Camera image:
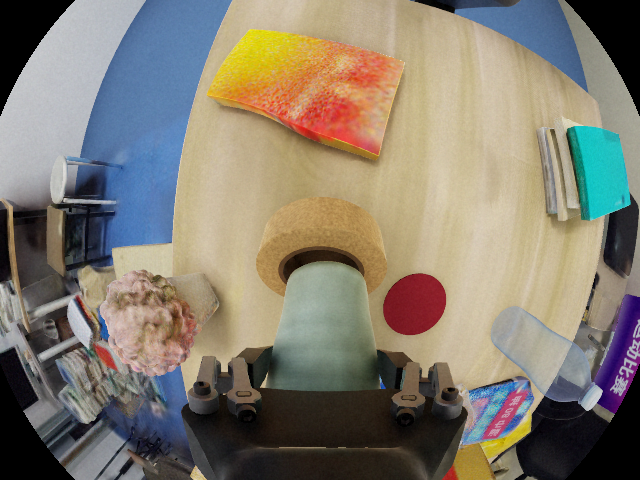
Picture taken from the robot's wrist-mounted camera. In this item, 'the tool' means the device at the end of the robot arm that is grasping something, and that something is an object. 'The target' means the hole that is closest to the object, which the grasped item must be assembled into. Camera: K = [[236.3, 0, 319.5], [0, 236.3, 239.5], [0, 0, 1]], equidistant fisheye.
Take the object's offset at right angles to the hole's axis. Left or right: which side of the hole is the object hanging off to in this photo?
right
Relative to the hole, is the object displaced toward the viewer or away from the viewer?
Toward the viewer
